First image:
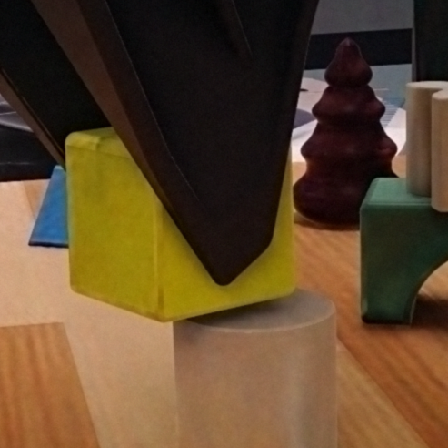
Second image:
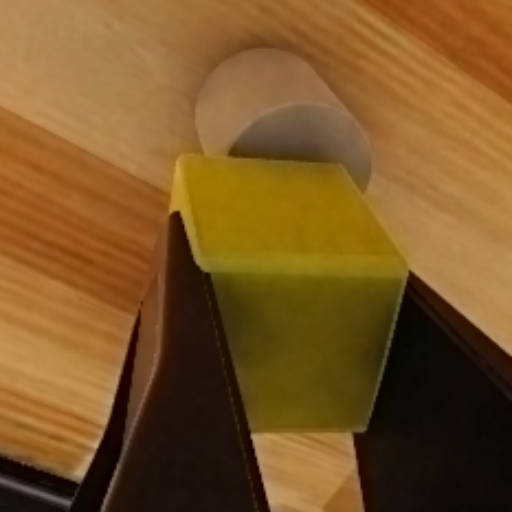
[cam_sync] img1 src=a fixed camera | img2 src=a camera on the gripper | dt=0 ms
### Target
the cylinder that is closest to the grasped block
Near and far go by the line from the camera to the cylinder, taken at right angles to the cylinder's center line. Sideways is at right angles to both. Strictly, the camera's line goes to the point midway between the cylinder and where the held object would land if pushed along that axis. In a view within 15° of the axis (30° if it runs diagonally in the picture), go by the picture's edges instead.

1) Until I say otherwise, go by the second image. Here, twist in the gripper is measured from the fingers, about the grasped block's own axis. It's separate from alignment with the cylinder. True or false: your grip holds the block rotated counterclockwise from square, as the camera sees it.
True
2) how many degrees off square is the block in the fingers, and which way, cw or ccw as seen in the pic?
5° ccw
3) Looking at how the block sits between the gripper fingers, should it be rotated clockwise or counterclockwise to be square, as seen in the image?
Clockwise
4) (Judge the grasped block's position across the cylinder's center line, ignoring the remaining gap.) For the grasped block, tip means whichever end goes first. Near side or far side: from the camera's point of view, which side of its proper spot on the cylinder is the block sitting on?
Far side
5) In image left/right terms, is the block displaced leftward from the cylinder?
Yes
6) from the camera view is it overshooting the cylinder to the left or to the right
to the left
